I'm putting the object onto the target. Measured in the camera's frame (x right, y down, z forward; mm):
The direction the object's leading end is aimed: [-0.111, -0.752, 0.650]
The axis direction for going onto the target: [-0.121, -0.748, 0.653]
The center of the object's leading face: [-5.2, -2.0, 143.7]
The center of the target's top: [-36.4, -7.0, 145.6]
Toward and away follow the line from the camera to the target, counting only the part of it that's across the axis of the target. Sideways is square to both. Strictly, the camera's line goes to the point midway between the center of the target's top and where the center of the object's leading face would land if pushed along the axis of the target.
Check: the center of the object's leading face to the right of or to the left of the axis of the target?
Right

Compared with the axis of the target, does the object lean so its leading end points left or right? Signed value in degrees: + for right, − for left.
+1

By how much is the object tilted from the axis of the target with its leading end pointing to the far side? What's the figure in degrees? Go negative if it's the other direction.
0
